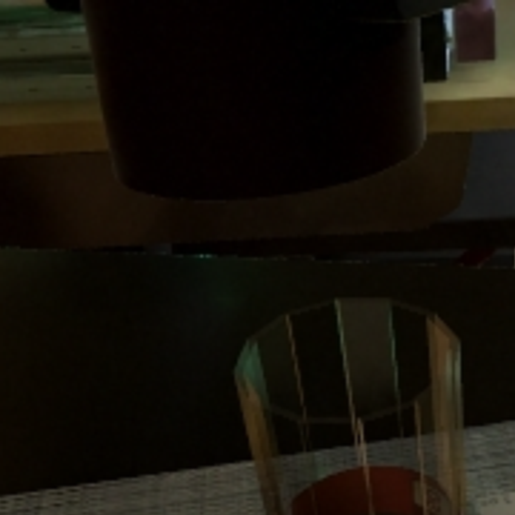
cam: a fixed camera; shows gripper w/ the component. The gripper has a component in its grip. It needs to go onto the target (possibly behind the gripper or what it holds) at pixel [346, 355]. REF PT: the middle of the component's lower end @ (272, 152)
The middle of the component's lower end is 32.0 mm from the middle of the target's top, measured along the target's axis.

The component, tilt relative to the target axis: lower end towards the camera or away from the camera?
towards
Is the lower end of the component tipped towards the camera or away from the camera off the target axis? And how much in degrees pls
towards, 8°
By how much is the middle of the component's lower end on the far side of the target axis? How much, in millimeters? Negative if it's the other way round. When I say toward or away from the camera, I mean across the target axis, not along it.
-0.8
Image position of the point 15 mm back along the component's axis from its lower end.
(252, 22)
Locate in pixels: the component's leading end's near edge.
(275, 198)
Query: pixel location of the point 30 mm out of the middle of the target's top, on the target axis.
(320, 159)
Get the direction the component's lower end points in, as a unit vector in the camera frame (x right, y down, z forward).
[0.07, 0.84, 0.53]
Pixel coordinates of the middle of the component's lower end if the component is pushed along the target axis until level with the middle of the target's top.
(307, 364)
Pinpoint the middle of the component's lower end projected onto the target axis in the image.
(318, 144)
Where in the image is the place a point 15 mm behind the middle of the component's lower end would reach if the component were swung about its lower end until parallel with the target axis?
(251, 26)
